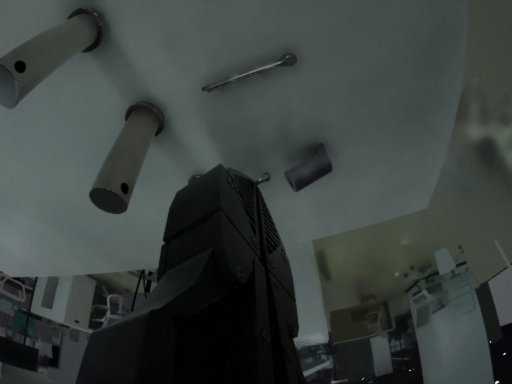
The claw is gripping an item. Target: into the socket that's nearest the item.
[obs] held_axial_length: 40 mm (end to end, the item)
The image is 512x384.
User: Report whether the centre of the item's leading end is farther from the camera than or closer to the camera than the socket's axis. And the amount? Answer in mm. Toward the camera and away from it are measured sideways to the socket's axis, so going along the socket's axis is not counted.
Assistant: Unclear from this view: somewhere between 10 mm closer and 3 mm farther. A closer look or another angle would help.
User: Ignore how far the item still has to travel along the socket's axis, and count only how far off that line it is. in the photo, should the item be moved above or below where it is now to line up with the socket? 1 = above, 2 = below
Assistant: 2
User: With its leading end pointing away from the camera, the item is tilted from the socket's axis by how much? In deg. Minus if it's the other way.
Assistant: -2
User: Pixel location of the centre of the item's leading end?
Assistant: [270, 173]
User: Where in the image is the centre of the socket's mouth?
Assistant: [290, 182]
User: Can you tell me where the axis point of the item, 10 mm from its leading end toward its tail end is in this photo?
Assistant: [257, 182]
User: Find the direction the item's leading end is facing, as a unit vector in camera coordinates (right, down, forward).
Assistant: [0.82, -0.57, 0.04]
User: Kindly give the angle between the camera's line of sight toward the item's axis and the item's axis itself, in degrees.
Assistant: 82
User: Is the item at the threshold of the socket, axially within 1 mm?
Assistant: no
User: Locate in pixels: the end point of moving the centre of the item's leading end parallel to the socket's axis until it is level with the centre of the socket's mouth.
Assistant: [281, 167]
